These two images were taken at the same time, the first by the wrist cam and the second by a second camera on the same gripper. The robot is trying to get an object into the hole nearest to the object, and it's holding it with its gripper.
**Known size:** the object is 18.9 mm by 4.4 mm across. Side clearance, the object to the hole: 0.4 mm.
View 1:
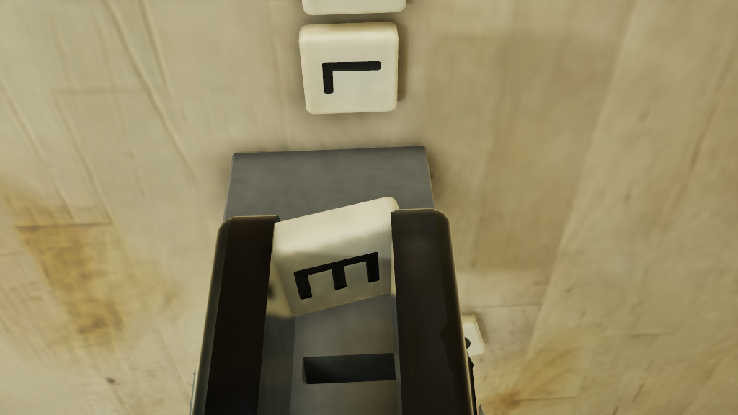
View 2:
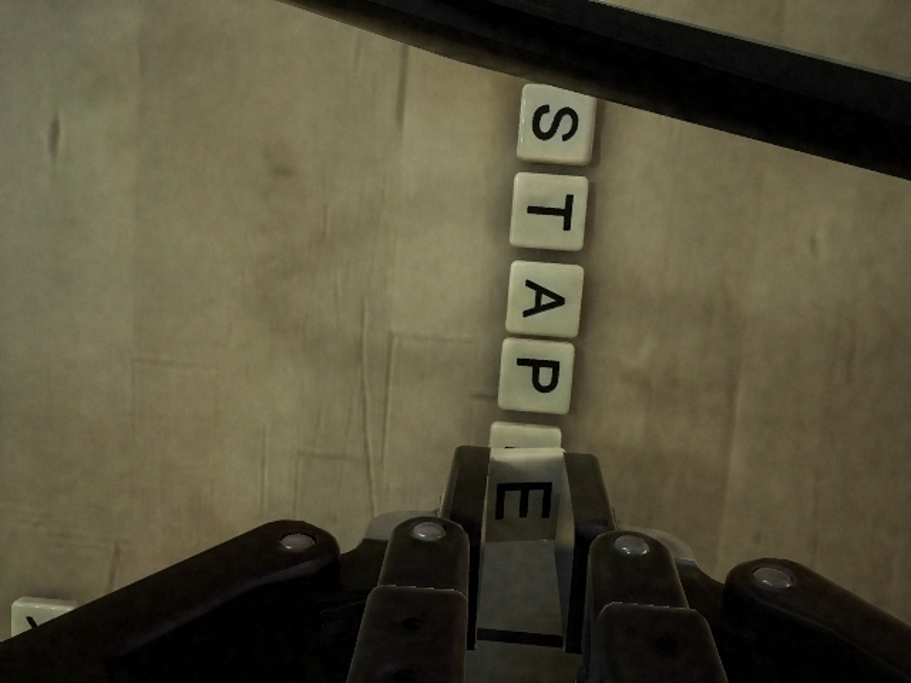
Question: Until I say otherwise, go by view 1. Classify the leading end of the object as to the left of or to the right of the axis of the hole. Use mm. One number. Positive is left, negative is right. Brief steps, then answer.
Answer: Leading end at [337, 294], hole at [359, 367]
Gap along the axis ≈ 21.4 mm
Pushed straight in, it lands at [343, 368]
Its miss has a component of 16.3 px left
Scale that way ≈ 5.89 px/mm
Offset = 16.3 / 5.89 = 2.8 mm
Answer: 2.8
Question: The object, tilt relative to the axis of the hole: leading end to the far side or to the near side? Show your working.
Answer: If it were straight, the object would be seen about 36° from end-on
It's seen about 27° from end-on
Its rear end leans 36 - 27 = 9° to the near side, so its leading end points to the far side
Answer: Far side
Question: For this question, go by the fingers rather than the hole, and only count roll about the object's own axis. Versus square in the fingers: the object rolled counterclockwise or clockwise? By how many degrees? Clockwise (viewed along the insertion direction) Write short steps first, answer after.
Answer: Across its leading end, its midline runs from [273, 310] to [399, 278]
Square in the fingers, that would run from [273, 296] to [401, 291]
So it's rolled about 13° counterclockwise
Answer: 13 degrees counterclockwise
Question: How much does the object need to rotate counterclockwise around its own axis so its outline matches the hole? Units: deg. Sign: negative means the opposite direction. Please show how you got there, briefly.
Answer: Across its leading end, its midline runs from [273, 310] to [399, 278]
Matched to the hole, that would run from [272, 297] to [401, 290]
So it's rolled about 12° counterclockwise
Answer: -12
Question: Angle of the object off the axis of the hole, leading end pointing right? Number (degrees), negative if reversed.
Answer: 1
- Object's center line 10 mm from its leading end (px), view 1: [332, 260]
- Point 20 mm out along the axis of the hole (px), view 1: [356, 299]
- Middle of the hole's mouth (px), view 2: [521, 637]
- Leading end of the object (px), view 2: [516, 537]
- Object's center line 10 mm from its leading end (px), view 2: [520, 493]
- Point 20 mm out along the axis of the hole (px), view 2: [529, 545]
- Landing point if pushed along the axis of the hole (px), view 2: [507, 636]
